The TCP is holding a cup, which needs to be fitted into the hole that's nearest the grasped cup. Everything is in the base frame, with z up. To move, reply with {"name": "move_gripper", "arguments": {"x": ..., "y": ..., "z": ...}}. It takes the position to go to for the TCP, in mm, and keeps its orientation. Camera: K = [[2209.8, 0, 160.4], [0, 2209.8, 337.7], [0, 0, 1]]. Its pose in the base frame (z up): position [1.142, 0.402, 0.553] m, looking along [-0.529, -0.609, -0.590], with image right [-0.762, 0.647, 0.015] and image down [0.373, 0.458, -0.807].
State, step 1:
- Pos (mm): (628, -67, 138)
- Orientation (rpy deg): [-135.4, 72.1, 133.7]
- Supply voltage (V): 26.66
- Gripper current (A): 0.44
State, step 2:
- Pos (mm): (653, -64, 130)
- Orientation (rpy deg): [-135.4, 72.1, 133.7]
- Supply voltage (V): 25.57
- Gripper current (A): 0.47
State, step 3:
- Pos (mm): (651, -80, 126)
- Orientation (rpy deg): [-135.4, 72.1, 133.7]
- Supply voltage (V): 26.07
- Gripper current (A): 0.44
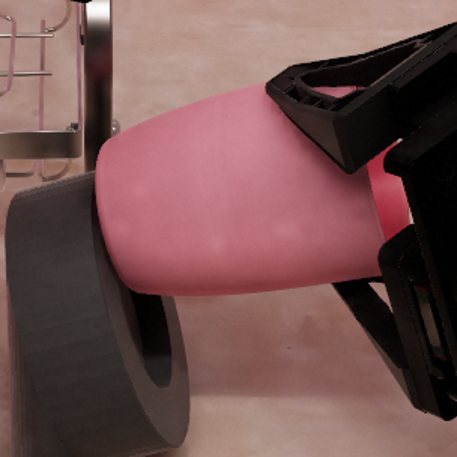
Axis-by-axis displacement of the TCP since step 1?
(23, -13, -12)

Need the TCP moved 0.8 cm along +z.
{"name": "move_gripper", "arguments": {"x": 651, "y": -80, "z": 134}}

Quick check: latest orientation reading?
[-135.4, 72.1, 133.7]
